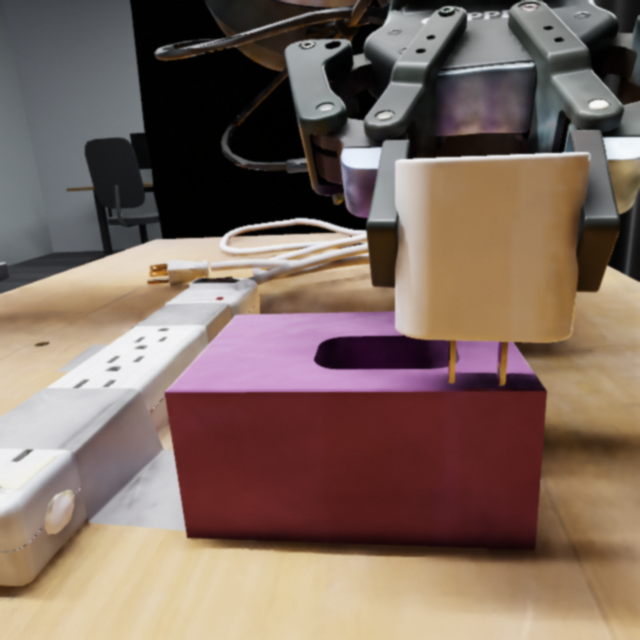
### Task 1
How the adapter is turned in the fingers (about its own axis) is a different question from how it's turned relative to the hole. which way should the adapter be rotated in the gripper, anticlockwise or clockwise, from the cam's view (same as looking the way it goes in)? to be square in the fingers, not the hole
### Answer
clockwise

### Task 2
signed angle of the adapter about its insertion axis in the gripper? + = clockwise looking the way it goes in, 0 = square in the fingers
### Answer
-3.1°

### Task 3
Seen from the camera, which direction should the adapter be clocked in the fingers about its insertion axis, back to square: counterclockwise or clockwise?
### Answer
clockwise

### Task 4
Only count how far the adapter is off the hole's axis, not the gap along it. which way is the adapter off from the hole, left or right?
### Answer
right

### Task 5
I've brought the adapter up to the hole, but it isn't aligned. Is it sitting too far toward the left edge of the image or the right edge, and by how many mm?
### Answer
The right edge, 26.0 mm

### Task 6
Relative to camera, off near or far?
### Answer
Near

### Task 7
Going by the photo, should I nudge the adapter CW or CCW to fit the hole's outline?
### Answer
Nudge it 4.7° CCW.
